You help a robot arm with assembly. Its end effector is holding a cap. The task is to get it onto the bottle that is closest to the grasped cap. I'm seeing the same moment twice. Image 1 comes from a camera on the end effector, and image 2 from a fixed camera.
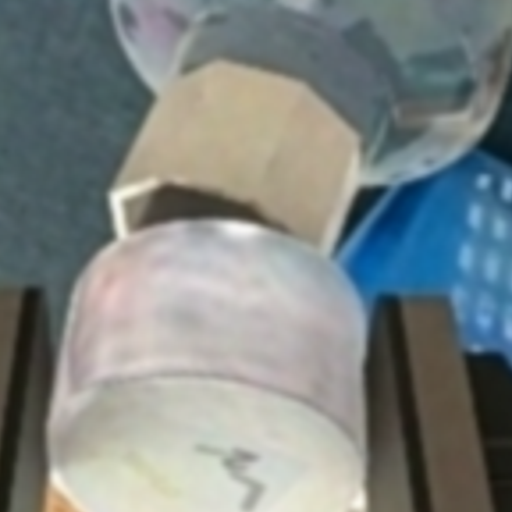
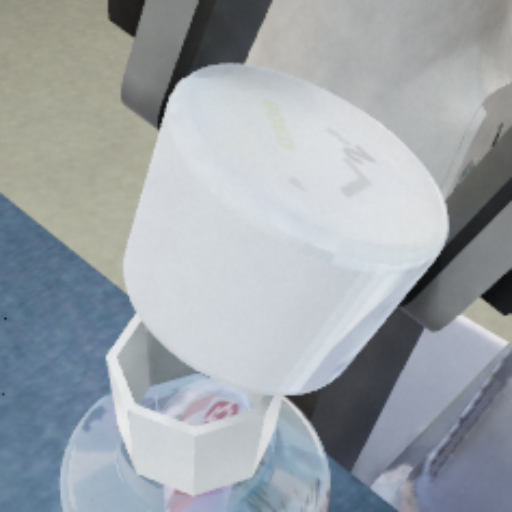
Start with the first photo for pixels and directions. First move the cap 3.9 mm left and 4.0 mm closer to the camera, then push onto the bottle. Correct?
Not yet. That move goes the wrong way. Tilt the cap's tail end 13° left and 13° farther from the camera, pivoting on its leading end. Shift the cap 3.9 mm left and 4.0 mm farther from the camera. Then guide it straight on.
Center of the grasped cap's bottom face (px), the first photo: x=219, y=314
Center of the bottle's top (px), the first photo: x=211, y=248
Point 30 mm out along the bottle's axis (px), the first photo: x=115, y=470
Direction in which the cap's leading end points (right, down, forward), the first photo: [0.05, -0.73, 0.68]
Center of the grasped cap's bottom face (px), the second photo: x=239, y=304
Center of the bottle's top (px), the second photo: x=196, y=358
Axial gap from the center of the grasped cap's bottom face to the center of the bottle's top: 9.8 mm
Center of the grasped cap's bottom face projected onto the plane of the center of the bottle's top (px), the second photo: x=233, y=354
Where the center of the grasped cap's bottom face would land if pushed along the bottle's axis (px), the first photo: x=248, y=245

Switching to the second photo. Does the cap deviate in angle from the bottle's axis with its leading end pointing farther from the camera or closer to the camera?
Closer

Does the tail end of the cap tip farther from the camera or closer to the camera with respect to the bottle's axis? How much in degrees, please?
4° farther
